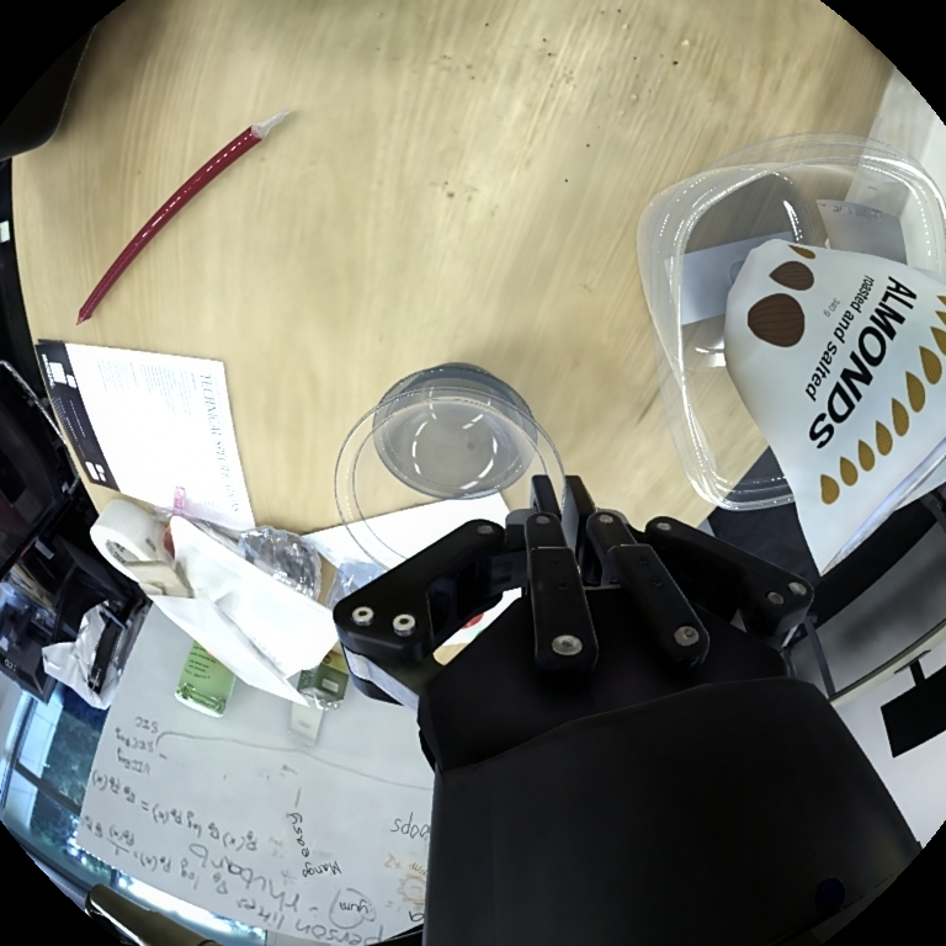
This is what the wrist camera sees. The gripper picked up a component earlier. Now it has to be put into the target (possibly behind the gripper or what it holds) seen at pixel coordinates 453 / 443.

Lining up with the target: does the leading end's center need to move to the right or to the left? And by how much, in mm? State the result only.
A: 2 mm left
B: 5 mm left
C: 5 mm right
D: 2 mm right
A
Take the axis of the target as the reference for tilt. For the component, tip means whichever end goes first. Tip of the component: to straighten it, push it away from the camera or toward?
Toward
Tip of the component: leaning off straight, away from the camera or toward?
Away
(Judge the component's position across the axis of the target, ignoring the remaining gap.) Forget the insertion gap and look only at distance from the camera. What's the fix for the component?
Move it away from the camera.
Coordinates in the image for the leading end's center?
(455, 449)
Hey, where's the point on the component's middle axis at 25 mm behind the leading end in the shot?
(452, 471)
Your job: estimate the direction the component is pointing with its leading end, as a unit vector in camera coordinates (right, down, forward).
[0.03, -0.47, 0.88]
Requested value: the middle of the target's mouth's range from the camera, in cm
23.5 cm
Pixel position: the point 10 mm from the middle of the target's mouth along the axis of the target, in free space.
(451, 454)
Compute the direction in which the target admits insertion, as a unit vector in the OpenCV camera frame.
[0.05, -0.67, 0.74]
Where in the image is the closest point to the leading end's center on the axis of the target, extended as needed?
(450, 465)
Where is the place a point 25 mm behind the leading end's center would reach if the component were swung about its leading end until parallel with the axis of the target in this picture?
(451, 482)
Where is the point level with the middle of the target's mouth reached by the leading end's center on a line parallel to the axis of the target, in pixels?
(458, 427)
